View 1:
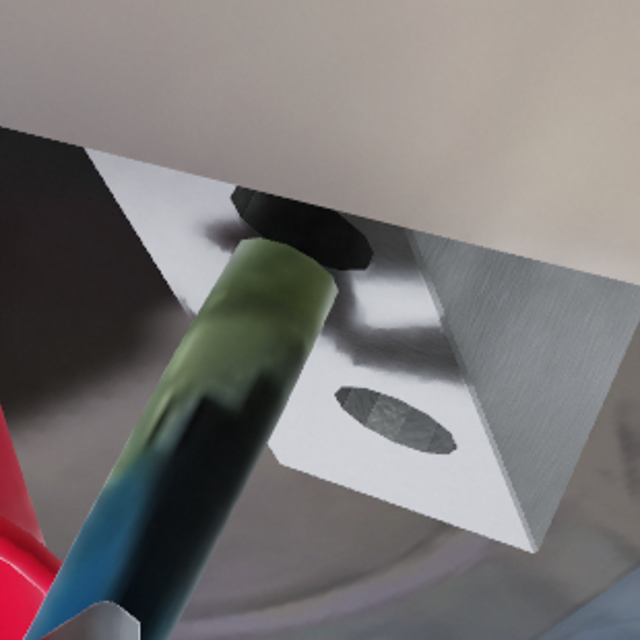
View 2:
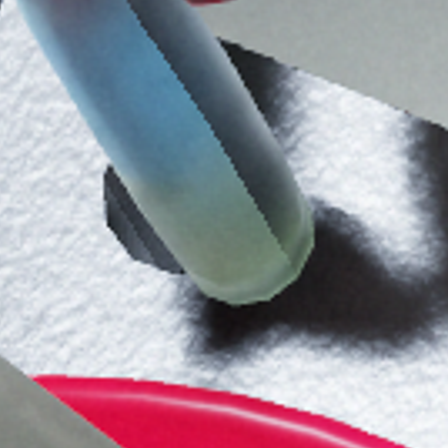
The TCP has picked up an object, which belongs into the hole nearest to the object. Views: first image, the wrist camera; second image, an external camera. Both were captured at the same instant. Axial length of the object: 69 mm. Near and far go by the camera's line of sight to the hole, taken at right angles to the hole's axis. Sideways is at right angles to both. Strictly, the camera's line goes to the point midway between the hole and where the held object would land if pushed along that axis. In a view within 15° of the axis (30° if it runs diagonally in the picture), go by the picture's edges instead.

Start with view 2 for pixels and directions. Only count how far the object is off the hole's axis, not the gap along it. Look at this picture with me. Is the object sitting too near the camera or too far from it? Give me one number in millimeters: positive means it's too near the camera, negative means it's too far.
+6.1 mm
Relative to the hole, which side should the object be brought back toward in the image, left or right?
Left
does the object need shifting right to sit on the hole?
no
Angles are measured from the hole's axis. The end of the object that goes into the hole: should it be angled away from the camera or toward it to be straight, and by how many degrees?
Away from the camera, 4°
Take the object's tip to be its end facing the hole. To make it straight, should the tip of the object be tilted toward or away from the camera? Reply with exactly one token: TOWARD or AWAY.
AWAY
